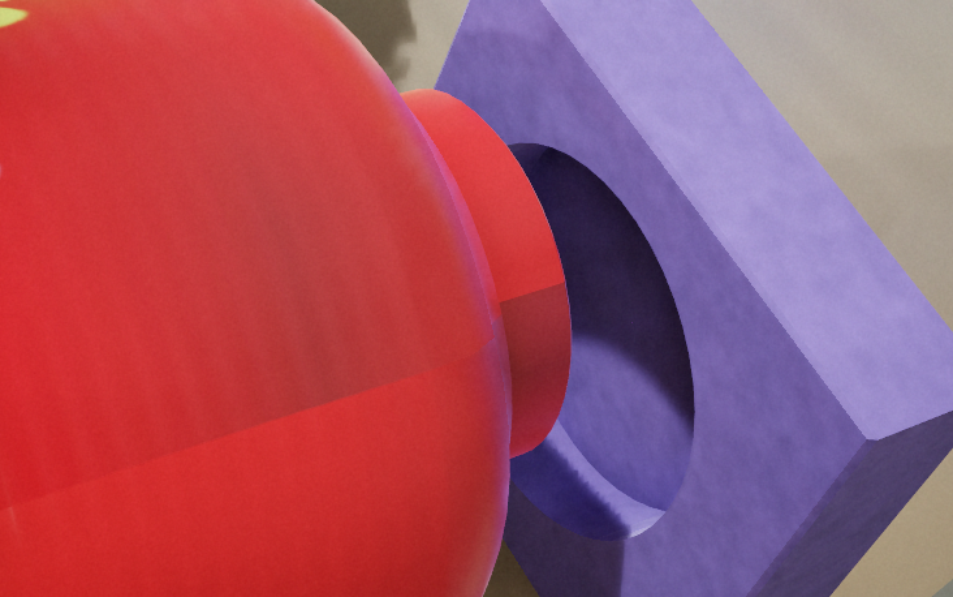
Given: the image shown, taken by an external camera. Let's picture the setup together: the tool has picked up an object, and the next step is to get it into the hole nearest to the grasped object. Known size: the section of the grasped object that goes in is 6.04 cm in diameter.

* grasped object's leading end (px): (465, 274)
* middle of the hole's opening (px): (558, 345)
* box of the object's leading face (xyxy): [369, 87, 576, 452]
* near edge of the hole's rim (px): (679, 312)
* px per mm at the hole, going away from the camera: 3.7
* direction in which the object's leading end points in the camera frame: [0.83, -0.26, 0.49]
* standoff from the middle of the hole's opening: 12.2 mm
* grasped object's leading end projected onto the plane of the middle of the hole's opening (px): (531, 255)
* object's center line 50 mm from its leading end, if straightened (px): (162, 363)

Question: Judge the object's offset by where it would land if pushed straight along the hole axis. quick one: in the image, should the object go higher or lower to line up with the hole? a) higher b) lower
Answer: b

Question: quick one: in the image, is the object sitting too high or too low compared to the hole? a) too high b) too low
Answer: a

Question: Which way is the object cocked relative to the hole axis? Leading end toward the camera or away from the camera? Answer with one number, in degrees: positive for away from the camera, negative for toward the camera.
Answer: -2.9

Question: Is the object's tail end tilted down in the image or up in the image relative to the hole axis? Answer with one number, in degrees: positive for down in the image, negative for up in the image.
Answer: 0.4

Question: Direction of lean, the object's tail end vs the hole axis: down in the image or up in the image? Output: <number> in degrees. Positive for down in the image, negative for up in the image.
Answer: 0.4
